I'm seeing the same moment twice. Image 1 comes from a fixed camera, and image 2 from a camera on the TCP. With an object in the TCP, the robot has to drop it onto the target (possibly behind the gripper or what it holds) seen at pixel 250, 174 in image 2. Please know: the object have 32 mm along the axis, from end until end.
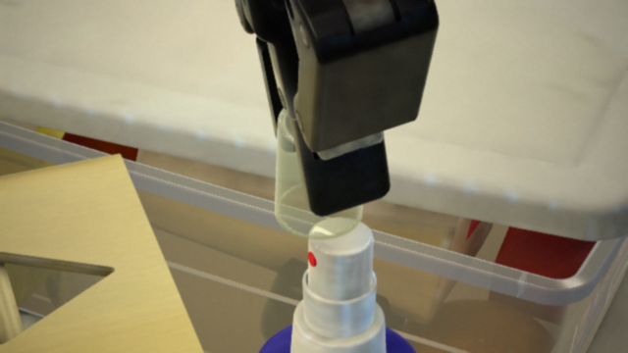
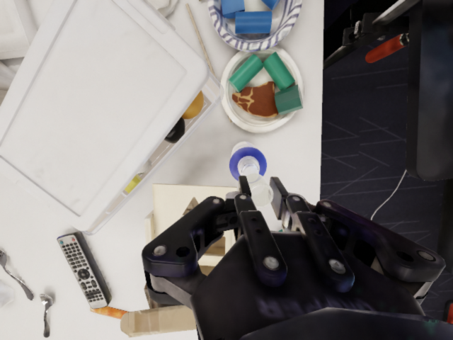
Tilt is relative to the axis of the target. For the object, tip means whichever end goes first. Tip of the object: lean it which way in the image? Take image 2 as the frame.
Right
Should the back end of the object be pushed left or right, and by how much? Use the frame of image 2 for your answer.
Left, 3.4°
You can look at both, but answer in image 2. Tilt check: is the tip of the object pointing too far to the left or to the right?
left
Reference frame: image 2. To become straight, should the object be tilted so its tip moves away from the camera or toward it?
It should be tilted so its tip moves away from the camera.
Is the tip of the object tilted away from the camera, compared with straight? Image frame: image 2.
No
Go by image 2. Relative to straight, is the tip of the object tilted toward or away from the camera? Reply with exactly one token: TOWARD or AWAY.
TOWARD
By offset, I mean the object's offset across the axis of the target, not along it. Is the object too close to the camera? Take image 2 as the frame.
No.
